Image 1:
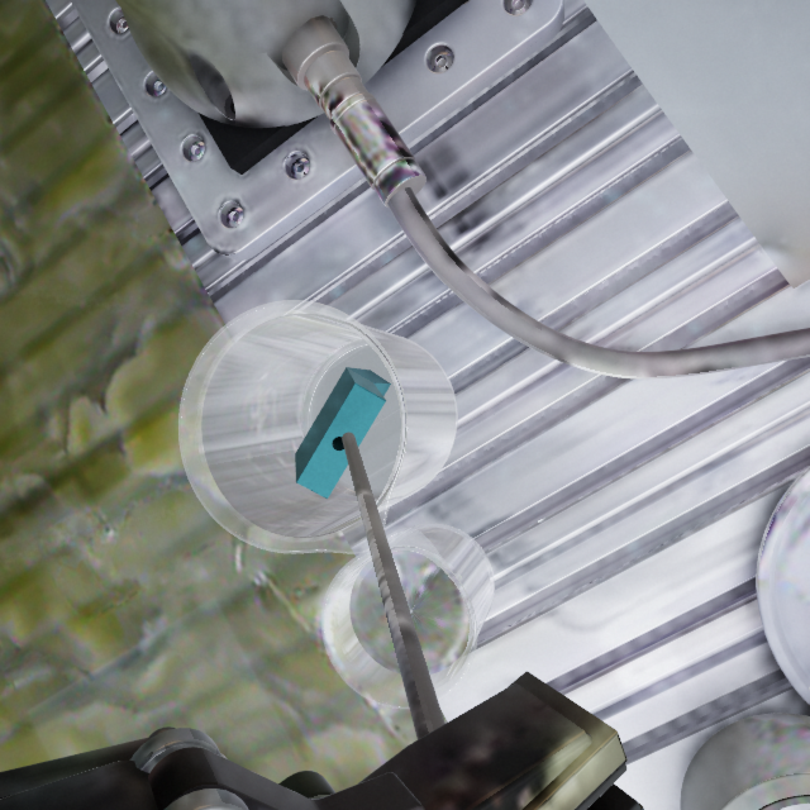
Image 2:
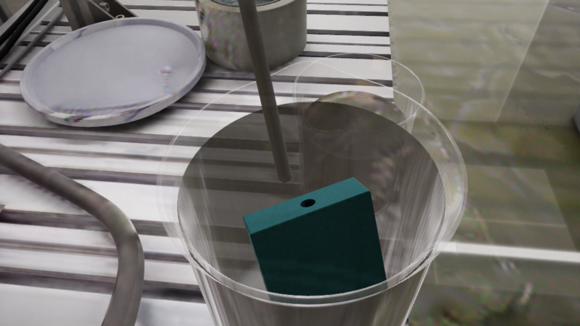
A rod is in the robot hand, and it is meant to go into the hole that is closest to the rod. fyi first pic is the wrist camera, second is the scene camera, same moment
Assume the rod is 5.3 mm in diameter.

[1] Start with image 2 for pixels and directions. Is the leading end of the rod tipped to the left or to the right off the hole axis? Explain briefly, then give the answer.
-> Leading end at (286, 182)
50 mm back along its center line: (257, 50)
If it were straight, that would be at (251, 52)
The difference has a component of 6.3 px to the right
At about 2.94 px/mm, that's 6.3 / 2.94 = 2.1 mm
Its tail end leans asin(2.1 / 50) = 2° that way, so its leading end points to the left
Answer: Left

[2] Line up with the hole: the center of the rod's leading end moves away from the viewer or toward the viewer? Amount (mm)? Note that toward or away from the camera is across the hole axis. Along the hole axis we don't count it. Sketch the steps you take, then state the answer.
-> Image 2: leading end at (286, 182), hole at (307, 203)
Image 1: leading end at (348, 436), hole at (339, 443)
Let g be the gap along the axis, d the offset away from image 2's camera, and s the offset to the right in image 2
s ≈ -6.2 mm
In image 2 it looks 9.8 mm out along the axis: 0.88 g + 0.48 d + 0.01 s = 9.8
In image 1 it looks -1.7 mm out along the axis: 0.25 g + 0.81 d + 0.53 s = -1.7
Solving: g = 12.2 mm, d = -1.8 mm
Answer: 1.8 mm away

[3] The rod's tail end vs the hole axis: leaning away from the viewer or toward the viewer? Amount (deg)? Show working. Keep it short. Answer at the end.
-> If it were straight, the rod would be seen about 65° from end-on
It's seen about 67° from end-on
Its tail end leans 67 - 65 = 2° away from the viewer, so its leading end points toward the viewer
Answer: 2° away

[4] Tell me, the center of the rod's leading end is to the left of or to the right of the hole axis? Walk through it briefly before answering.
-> Leading end at (286, 182), hole at (307, 203)
Gap along the axis ≈ 12.2 mm
Pushed straight in, it lands at (293, 209)
Its miss has a component of 15.6 px to the left
Scale that way ≈ 2.52 px/mm
Offset = 15.6 / 2.52 = 6.2 mm
Answer: Left
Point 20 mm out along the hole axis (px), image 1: (342, 455)
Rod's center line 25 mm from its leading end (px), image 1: (353, 455)
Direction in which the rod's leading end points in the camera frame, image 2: [0.19, 0.92, 0.35]
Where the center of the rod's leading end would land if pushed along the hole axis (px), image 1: (345, 430)
